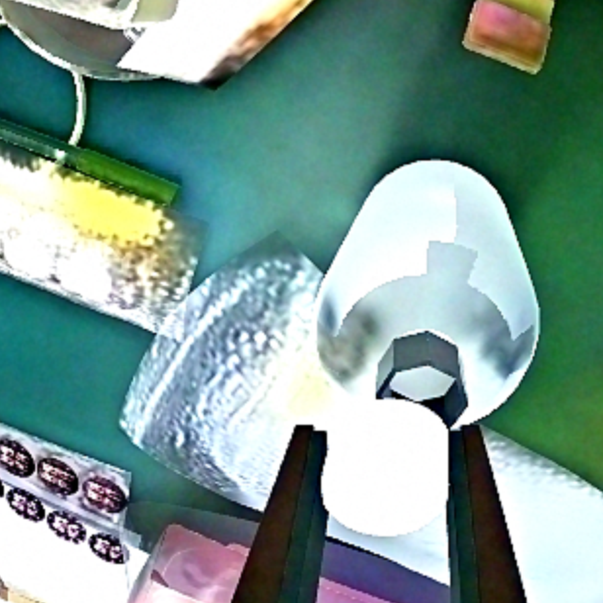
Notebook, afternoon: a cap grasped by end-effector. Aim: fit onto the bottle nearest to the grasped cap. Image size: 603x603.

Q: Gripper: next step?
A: Swing the cap's tail end 7 degrees to the near side, pivoting on its leading end. Move the cap 7.6 mm right and 4.0 mm to the near side. Then slide it straight on.
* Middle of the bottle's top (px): (422, 400)
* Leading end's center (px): (390, 443)
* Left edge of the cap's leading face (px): (331, 442)
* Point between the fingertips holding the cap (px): (387, 465)
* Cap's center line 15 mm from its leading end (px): (388, 490)
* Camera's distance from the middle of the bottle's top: 16.0 cm
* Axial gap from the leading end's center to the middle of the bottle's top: 12.5 mm
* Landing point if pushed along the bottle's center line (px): (391, 413)
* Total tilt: 7 degrees
